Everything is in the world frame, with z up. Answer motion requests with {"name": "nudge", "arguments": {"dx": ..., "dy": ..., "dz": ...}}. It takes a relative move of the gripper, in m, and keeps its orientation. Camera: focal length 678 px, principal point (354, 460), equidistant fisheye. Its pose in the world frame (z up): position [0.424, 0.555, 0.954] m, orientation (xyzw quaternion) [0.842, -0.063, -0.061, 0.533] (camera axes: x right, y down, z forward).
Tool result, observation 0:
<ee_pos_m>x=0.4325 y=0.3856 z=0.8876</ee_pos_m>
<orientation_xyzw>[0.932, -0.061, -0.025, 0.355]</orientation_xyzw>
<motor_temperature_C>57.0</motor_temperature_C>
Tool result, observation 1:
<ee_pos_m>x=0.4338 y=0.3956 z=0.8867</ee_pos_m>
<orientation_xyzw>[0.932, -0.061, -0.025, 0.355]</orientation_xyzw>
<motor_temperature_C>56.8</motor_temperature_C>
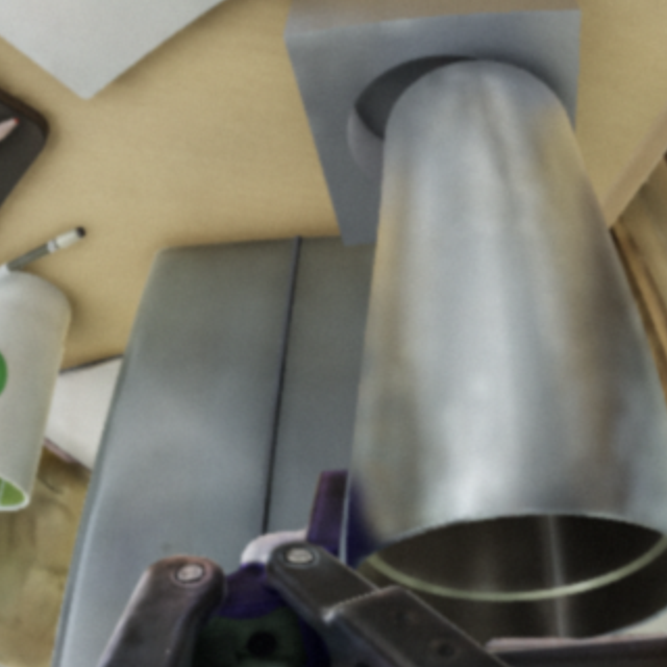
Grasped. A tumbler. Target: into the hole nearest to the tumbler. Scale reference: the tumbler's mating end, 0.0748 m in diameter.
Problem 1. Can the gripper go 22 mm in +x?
{"name": "nudge", "arguments": {"dx": 0.0220, "dy": 0.0000, "dz": 0.0000}}
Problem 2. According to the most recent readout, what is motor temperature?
56.8 C
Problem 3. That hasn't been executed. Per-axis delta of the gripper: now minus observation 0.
x=0.0013 y=0.0100 z=-0.0009
